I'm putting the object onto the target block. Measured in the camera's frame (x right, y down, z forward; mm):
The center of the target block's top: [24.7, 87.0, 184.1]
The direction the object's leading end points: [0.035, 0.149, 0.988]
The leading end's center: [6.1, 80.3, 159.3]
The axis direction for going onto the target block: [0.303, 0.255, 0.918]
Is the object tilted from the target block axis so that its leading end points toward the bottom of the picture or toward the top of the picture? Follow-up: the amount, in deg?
up, 7 deg

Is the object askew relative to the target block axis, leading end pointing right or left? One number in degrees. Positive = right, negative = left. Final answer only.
-15

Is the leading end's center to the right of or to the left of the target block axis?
left
